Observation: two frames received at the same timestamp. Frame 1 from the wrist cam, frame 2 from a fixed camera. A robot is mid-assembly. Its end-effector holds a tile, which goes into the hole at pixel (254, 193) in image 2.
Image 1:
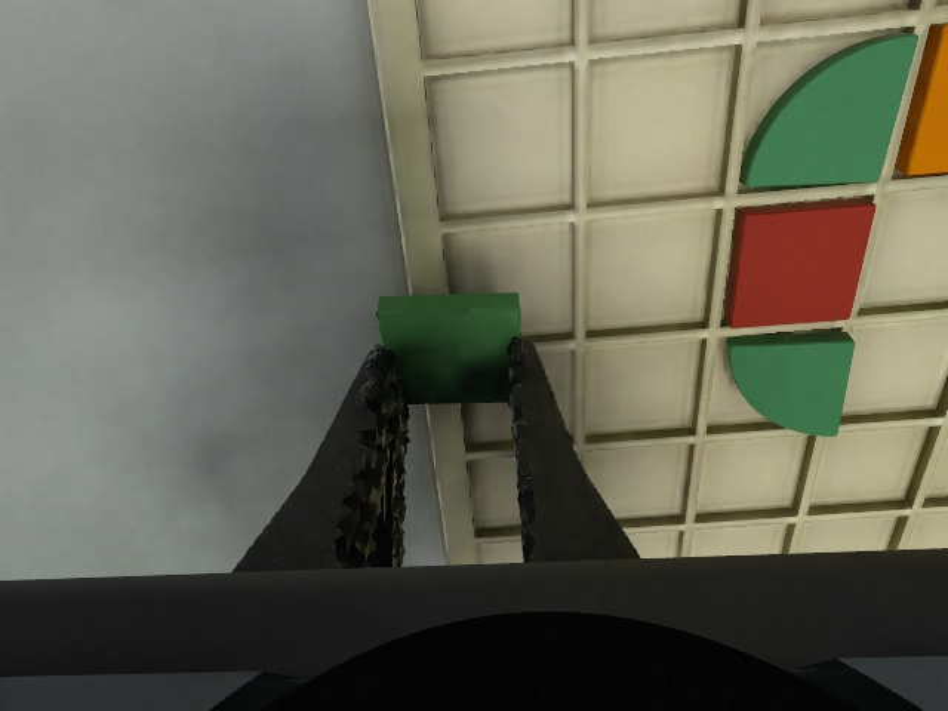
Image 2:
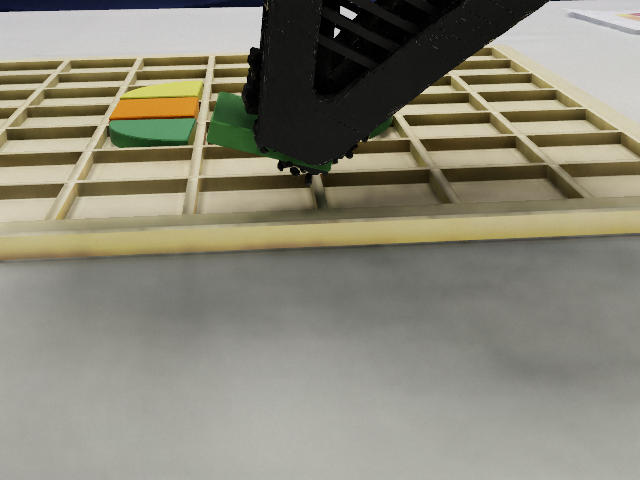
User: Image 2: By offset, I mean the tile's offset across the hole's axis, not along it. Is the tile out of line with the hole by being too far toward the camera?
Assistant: Yes
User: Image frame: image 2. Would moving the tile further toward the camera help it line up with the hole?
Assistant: No
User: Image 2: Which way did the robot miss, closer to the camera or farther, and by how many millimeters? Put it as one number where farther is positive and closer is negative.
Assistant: -12.2 mm
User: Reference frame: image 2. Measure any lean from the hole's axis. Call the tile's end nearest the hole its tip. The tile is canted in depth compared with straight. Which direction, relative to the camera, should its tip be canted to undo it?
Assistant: Toward the camera
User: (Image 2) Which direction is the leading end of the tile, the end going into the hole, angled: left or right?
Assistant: left
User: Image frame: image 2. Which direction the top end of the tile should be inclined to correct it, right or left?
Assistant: It should be inclined to the left.
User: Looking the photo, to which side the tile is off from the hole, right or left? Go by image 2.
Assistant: Right
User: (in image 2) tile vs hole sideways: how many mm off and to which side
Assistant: 3.8 mm, right
